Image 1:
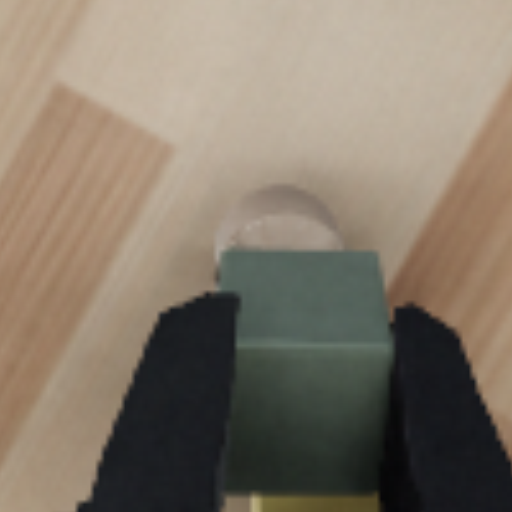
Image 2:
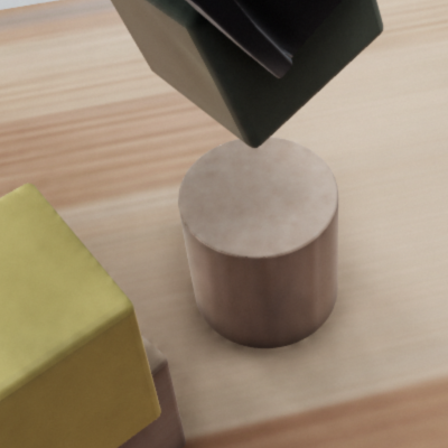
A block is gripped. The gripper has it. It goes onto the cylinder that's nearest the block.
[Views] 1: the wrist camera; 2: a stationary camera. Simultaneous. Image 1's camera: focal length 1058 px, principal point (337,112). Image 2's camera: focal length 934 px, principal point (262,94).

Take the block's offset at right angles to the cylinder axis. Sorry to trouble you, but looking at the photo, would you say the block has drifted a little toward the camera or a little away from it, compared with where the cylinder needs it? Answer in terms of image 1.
toward
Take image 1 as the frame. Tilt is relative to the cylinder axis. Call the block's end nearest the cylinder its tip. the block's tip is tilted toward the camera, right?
yes
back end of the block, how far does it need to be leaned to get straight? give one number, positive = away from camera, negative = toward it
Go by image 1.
-15°
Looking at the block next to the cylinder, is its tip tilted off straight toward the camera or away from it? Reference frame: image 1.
Its tip is tilted off toward the camera.
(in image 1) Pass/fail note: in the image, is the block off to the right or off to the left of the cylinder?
Off to the right
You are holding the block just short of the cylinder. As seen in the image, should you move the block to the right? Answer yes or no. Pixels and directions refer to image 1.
No
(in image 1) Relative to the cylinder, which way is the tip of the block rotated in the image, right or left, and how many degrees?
Right, 6 degrees
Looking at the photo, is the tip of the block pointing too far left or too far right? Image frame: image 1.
It's pointing too far right.
